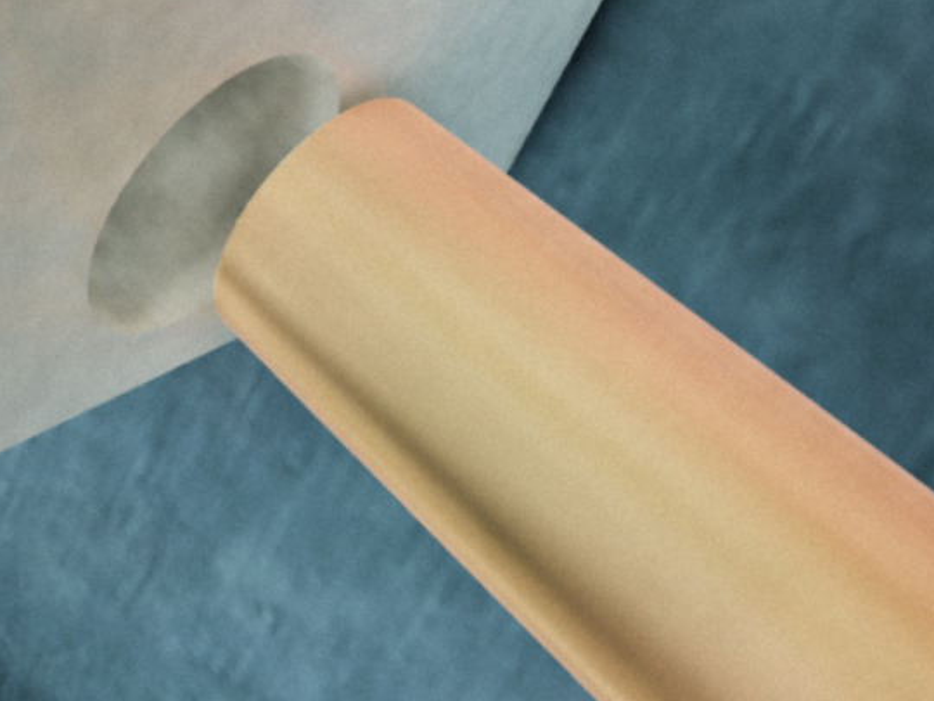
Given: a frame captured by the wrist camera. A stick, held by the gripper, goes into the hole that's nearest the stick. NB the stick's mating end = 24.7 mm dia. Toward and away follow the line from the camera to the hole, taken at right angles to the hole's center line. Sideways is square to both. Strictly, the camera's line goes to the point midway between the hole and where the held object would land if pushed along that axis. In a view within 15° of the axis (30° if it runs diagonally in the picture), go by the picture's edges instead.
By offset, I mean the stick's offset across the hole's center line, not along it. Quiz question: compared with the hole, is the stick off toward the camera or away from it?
Away from it
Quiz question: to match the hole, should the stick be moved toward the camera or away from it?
Toward it
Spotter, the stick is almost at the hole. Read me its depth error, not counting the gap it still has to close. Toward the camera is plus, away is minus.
-14.2 mm
